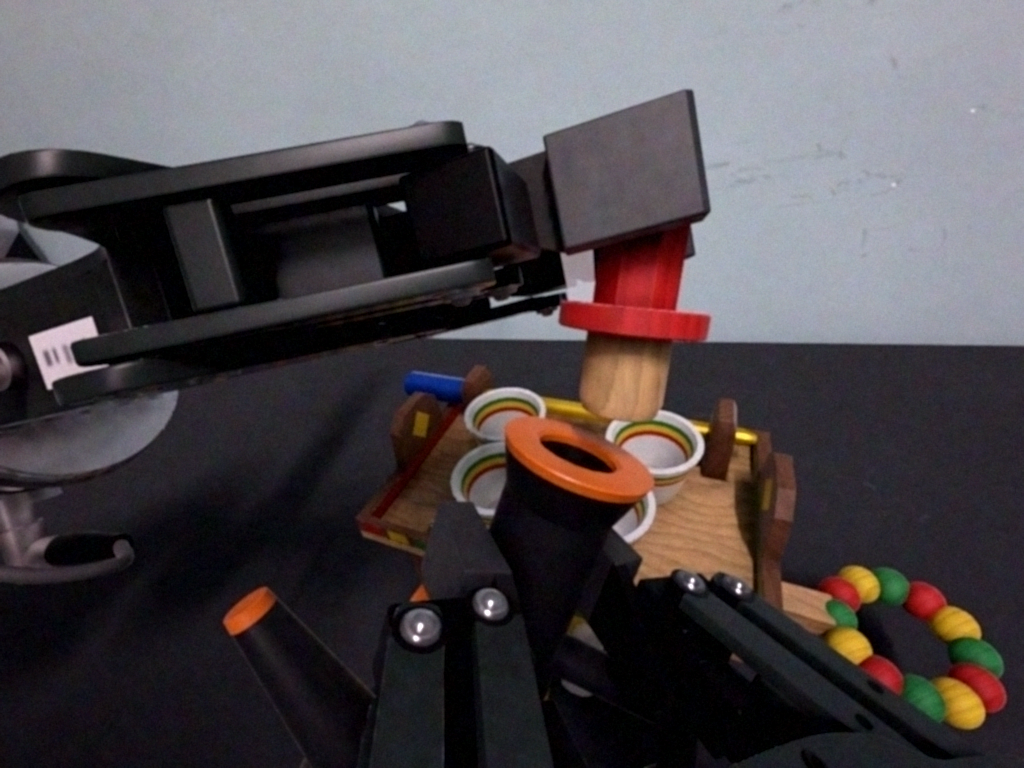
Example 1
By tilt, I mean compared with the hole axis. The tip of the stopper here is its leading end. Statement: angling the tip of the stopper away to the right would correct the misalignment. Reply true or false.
false
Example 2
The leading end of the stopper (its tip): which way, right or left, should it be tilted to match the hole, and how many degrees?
Left, 13°
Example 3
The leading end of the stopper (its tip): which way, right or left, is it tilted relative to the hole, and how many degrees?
Right, 13°
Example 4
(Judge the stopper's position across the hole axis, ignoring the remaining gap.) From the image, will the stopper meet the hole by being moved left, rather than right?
Yes
